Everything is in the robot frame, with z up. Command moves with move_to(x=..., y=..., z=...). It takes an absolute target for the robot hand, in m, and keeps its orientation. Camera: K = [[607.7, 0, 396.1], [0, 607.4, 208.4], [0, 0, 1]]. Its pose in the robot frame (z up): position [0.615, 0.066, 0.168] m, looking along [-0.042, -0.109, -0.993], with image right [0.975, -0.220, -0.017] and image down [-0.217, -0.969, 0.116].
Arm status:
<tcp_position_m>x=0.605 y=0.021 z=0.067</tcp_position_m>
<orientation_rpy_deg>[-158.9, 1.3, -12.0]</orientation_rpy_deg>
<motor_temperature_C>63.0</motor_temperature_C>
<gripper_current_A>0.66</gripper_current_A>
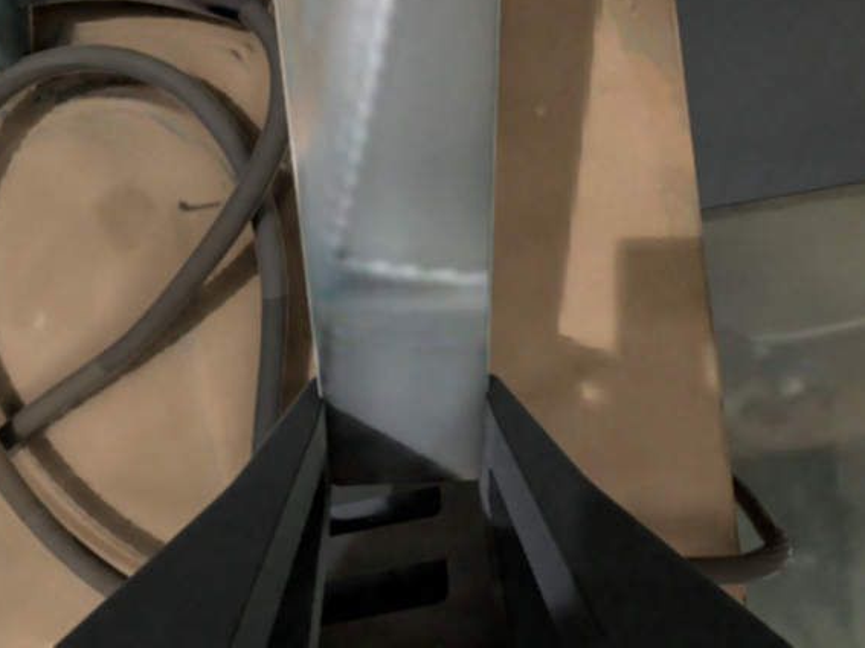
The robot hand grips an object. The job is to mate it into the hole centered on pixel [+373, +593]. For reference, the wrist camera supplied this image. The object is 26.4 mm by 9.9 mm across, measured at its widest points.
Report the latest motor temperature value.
63.0 C
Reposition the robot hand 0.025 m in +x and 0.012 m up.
move_to(x=0.630, y=0.021, z=0.079)
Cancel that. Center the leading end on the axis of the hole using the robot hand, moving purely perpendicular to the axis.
move_to(x=0.594, y=0.021, z=0.067)
